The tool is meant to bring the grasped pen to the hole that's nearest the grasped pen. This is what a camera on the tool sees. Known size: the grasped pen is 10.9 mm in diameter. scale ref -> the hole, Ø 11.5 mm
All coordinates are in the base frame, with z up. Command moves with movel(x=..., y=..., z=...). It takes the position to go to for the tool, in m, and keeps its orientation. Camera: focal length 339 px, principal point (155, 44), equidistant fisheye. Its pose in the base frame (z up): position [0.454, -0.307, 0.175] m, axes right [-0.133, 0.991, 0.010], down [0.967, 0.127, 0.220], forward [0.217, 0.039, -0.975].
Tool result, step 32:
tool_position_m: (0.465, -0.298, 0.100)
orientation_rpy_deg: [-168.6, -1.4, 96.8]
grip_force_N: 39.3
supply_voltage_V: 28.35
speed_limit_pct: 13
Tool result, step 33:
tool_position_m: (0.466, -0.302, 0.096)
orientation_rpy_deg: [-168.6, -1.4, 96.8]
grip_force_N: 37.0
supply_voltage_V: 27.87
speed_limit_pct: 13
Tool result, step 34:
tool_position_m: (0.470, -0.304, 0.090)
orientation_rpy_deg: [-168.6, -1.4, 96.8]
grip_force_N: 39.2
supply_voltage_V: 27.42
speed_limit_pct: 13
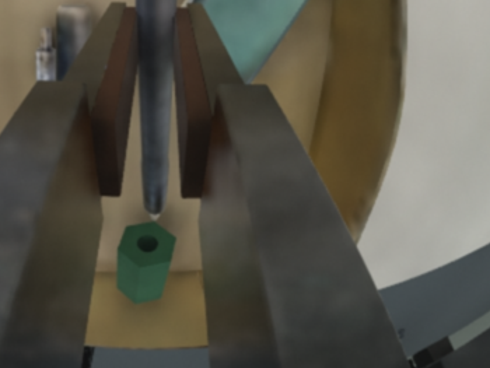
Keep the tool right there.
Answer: movel(x=0.470, y=-0.304, z=0.090)
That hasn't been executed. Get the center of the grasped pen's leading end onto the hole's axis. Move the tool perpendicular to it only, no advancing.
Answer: movel(x=0.471, y=-0.306, z=0.094)
